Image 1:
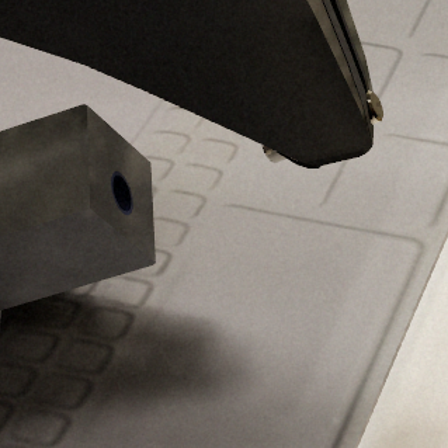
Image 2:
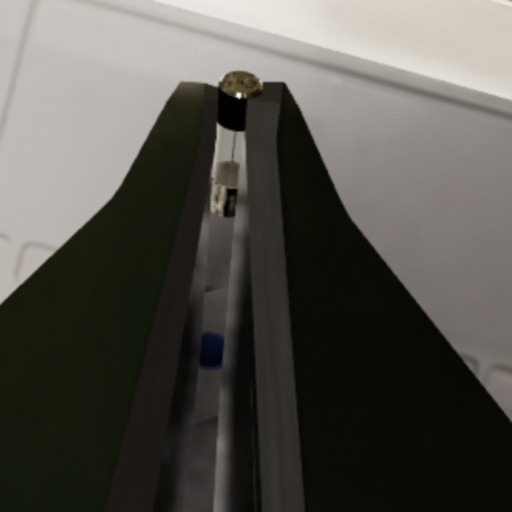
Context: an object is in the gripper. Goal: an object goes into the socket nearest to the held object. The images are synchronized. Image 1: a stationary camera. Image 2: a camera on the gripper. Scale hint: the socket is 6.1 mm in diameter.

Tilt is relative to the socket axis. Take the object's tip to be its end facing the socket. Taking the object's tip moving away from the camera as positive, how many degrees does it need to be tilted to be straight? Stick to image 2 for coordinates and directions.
-5°

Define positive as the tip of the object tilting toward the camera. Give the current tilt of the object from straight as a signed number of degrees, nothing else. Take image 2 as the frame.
-5
